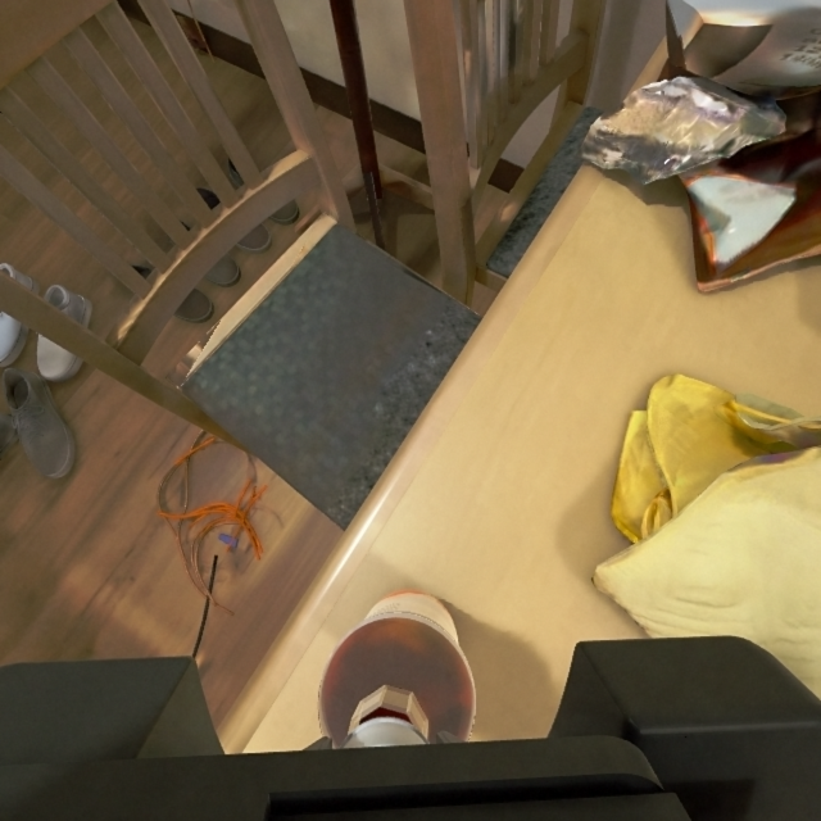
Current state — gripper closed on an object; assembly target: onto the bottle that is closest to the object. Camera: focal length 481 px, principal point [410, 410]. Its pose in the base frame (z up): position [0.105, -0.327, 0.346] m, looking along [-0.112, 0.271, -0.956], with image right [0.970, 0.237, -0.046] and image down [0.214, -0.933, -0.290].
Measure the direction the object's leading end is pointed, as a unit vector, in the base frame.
[-0.09, -0.05, -0.99]
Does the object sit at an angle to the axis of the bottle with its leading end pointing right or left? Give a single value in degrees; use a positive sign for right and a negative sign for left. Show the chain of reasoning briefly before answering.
Leading end at [384, 779]
10 mm back along its center line: [384, 794]
If it were straight, that would be at [381, 795]
The difference has a component of 3.3 px right
At about 3.71 px/mm, that's 3.3 / 3.71 = 0.9 mm
Its rear end leans asin(0.9 / 10) = 5° that way, so its leading end points left
Answer: -5
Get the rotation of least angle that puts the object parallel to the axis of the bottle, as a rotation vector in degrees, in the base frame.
[3, -5, 0]
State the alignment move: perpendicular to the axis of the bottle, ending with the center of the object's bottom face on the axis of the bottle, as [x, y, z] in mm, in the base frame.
[-2.0, 6.2, 0.0]
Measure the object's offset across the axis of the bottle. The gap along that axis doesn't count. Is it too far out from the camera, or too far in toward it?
Too far out from the camera, 6.1 mm.
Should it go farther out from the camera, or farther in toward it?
Farther in toward the camera, 6.1 mm.
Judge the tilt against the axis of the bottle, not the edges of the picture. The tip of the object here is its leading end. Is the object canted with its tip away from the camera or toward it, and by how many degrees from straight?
Tip away from the camera, 3°
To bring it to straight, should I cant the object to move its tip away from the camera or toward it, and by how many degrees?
Tip toward the camera, 3°
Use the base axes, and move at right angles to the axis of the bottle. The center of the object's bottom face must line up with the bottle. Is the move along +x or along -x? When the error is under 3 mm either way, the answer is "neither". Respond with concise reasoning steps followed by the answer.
Move right ≈ -2.1 mm, along [1.00, -0.01, 0.00]
Move farther from the camera ≈ -6.1 mm, along [-0.01, -1.00, 0.00]
x: -2.1 × 1.0 + -6.1 × -0.01 = -2.0 mm
Answer: neither
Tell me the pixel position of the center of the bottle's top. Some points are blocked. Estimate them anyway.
[384, 748]
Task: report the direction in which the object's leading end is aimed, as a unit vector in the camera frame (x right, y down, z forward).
[-0.05, 0.32, 0.95]
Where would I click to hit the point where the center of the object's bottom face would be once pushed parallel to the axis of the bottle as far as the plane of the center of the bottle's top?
[385, 773]
